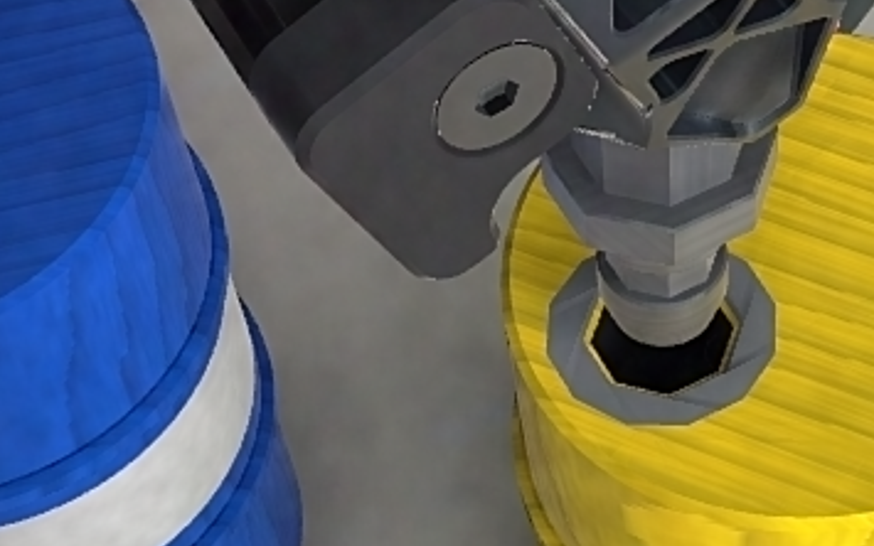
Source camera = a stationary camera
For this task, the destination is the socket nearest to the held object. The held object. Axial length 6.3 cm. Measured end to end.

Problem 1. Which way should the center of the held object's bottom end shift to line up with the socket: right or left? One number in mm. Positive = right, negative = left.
0
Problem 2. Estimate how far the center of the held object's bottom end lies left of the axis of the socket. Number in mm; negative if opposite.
0
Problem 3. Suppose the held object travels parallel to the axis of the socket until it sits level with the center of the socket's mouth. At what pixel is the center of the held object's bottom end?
[666, 344]
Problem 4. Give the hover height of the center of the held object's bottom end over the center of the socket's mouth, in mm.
6
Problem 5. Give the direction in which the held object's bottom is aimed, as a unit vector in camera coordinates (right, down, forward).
[0.01, 0.51, 0.86]
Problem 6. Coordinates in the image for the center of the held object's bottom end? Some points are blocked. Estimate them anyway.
[663, 306]
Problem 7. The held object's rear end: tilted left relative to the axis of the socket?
no
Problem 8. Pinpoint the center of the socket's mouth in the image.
[661, 329]
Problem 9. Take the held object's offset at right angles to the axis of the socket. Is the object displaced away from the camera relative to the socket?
No
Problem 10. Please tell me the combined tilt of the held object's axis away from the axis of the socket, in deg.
2
